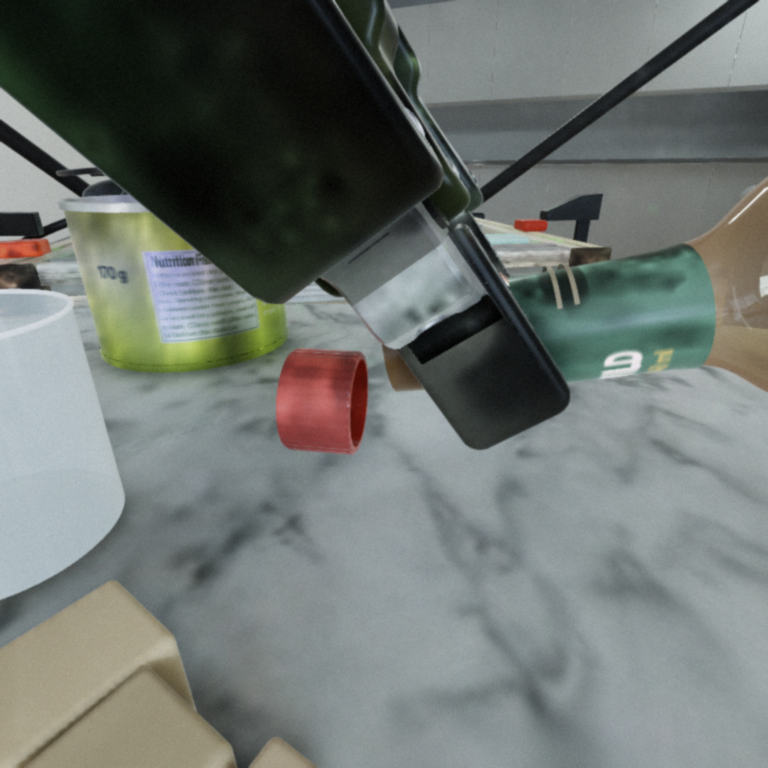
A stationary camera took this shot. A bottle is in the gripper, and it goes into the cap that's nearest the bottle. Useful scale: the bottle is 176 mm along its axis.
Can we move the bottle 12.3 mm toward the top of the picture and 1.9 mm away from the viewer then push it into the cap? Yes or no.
No. That move goes the wrong way. Tilt the bottle's rear end 10.9 degrees toward the bottom of the picture and 5.4 degrees away from the viewer, pivoting on its leading end. Move the bottle 12.3 mm toward the bottom of the picture and 1.9 mm away from the viewer. Then push it straight in.
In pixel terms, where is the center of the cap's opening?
x=359, y=403
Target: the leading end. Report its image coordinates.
x=391, y=350
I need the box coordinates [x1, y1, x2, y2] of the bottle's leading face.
[380, 307, 401, 392]
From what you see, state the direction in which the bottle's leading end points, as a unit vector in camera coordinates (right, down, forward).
[-0.96, 0.13, 0.23]
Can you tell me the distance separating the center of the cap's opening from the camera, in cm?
10.8 cm
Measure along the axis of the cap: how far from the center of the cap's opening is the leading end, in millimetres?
7.1 mm
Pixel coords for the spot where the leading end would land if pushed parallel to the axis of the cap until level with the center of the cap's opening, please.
x=360, y=348
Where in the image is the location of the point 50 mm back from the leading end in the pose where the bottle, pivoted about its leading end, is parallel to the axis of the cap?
x=629, y=362
